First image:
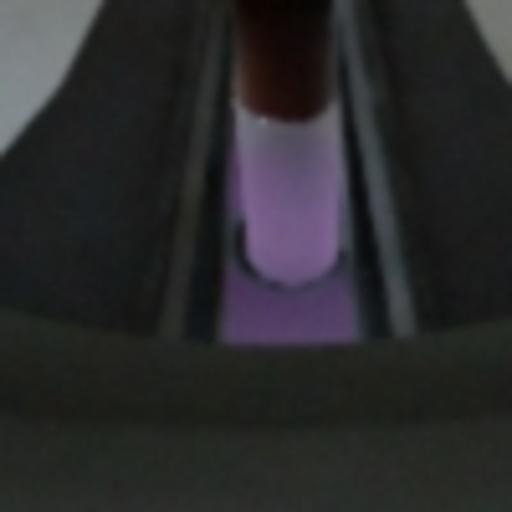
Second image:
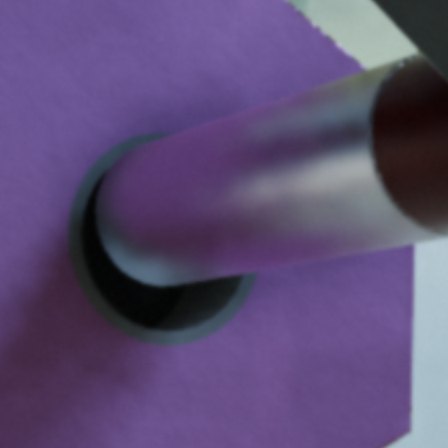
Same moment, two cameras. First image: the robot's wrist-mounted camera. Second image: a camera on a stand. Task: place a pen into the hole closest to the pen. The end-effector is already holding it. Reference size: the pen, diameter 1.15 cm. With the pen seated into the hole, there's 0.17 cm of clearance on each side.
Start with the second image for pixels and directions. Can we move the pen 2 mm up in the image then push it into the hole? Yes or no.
No. That move goes the wrong way. Move the pen 2 mm down in the image. Then slide it straight in.
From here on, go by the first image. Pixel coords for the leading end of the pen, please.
(292, 250)
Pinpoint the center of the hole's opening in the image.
(290, 239)
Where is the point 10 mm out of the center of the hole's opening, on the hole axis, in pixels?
(289, 206)
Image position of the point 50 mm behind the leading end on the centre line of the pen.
(285, 34)
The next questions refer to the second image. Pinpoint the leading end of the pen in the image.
(158, 215)
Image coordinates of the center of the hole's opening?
(167, 238)
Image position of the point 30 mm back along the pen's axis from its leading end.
(352, 166)
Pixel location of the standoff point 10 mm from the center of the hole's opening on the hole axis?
(225, 222)
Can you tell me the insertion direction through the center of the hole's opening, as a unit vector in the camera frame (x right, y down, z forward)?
[-0.52, 0.20, 0.83]
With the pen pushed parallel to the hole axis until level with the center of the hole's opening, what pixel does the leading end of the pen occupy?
(157, 215)
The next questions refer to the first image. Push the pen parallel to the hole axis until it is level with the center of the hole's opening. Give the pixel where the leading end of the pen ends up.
(292, 251)
